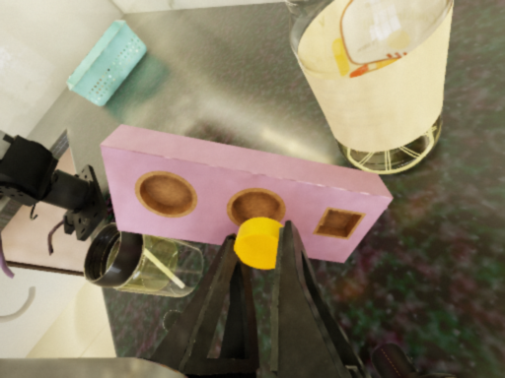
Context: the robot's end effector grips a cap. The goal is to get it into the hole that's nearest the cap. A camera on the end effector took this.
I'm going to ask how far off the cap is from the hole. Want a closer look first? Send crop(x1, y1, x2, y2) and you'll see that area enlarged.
crop(190, 150, 310, 270)
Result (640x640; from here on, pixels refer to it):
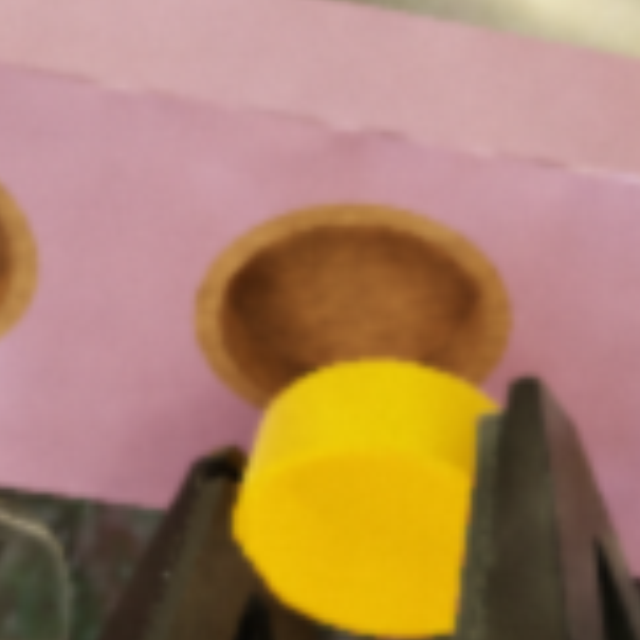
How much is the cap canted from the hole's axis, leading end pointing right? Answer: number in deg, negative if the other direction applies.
8
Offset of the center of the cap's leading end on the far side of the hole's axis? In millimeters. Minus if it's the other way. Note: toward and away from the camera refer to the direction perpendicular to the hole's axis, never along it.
2.8
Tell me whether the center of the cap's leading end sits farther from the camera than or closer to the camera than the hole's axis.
Farther
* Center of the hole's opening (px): (352, 326)
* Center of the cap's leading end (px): (393, 453)
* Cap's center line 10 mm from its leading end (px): (381, 526)
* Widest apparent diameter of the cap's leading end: 271 px
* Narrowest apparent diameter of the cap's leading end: 183 px
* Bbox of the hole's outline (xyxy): [218, 223, 486, 416]
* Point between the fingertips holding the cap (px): (379, 452)
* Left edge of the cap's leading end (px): (260, 439)
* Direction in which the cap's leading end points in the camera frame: [0.16, -0.59, 0.79]
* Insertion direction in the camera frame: [0.02, -0.63, 0.78]
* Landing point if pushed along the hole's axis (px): (390, 343)
